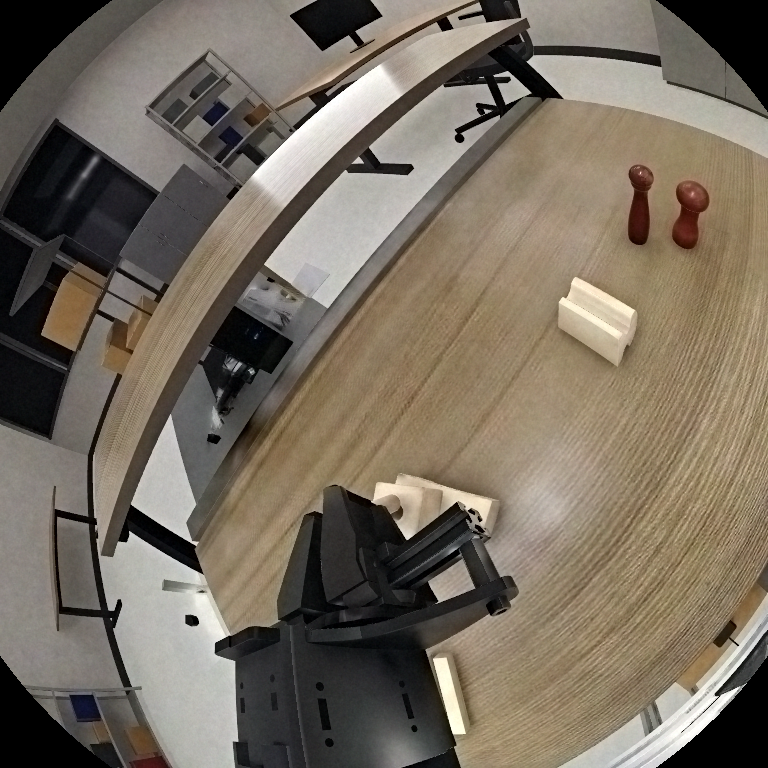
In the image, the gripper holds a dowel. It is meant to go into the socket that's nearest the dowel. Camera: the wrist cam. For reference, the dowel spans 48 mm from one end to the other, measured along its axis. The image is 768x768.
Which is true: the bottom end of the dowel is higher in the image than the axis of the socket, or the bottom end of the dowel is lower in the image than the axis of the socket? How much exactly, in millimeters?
Higher, 5 mm
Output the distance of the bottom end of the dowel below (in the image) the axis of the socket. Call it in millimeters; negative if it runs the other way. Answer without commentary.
-5
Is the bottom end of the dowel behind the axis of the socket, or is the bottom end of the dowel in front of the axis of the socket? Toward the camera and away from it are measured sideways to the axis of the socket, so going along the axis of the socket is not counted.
In front
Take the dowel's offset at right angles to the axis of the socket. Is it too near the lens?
Yes
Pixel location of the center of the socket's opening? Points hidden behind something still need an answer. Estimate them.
(394, 512)
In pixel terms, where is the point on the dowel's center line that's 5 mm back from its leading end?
(388, 504)
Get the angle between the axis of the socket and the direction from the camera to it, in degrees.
29 degrees
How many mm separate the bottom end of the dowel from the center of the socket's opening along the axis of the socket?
6 mm
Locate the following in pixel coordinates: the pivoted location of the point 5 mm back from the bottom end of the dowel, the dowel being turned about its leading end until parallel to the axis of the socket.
(387, 502)
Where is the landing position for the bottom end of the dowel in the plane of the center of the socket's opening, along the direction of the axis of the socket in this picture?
(397, 503)
